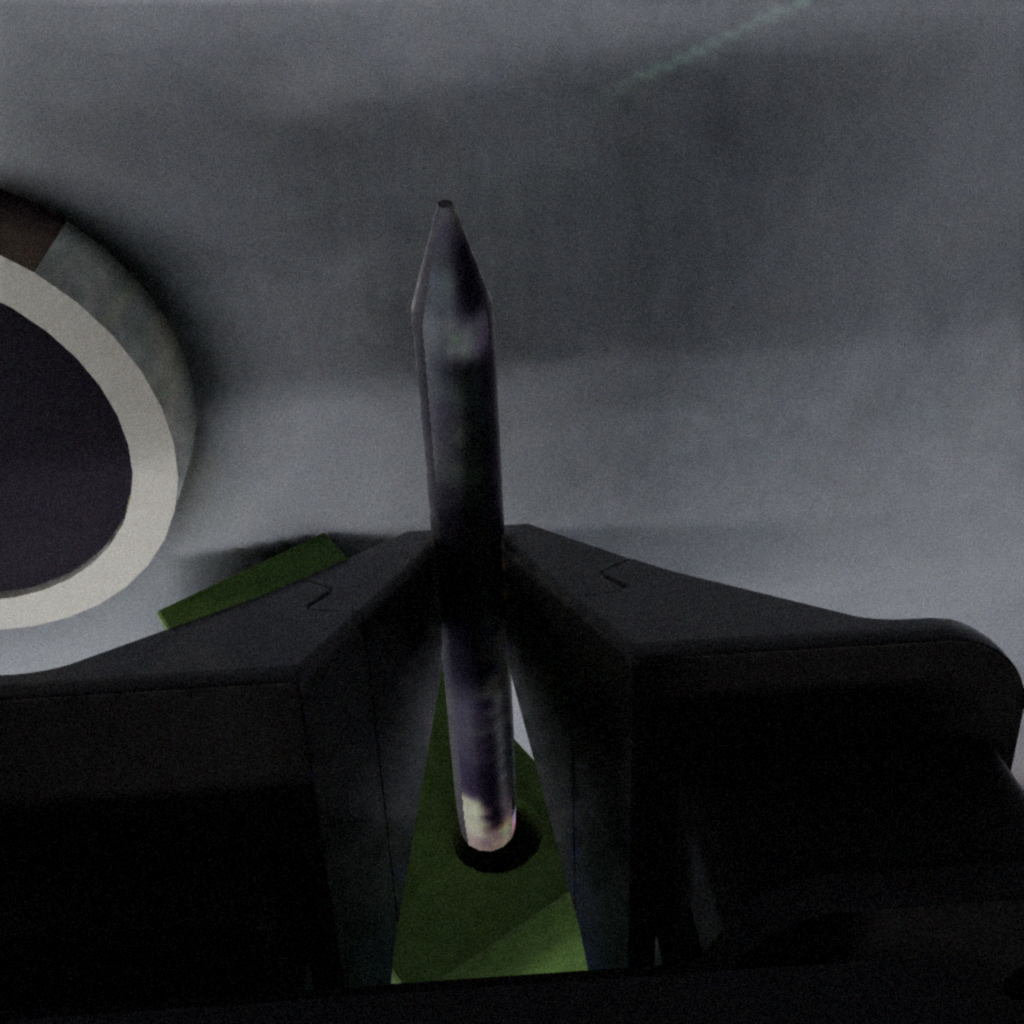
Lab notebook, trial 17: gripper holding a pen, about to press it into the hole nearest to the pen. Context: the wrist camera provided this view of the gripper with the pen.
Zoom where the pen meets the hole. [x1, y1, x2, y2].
[360, 610, 640, 890]
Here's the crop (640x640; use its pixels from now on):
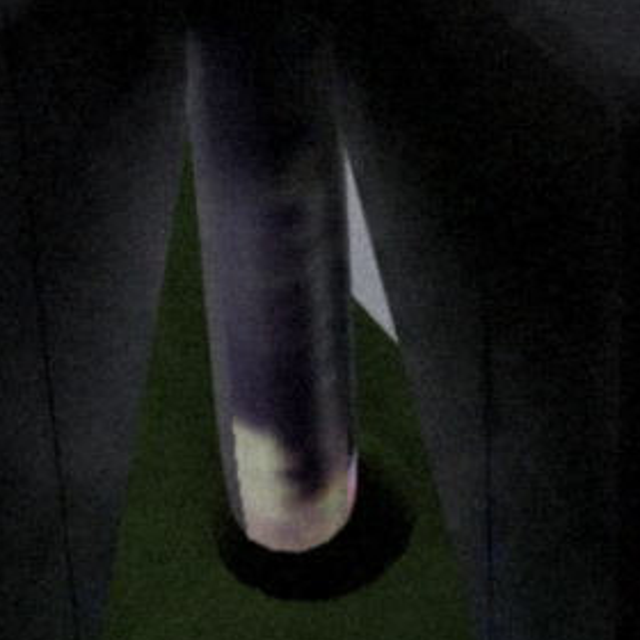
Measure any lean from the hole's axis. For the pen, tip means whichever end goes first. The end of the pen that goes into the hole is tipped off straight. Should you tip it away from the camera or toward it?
toward
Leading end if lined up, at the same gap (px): (313, 505)
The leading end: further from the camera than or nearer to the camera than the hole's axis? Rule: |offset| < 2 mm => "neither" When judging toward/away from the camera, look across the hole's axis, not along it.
neither
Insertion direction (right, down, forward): [0.10, 0.78, 0.62]
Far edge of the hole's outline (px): (298, 424)
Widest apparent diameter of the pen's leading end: 125 px
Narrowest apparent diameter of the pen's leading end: 111 px
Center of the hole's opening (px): (313, 509)
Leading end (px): (292, 502)
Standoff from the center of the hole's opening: 0.6 mm
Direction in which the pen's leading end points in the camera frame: [0.02, 0.71, 0.71]
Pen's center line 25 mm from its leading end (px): (280, 320)
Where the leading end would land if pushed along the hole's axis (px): (293, 506)
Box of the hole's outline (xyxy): [209, 424, 417, 600]
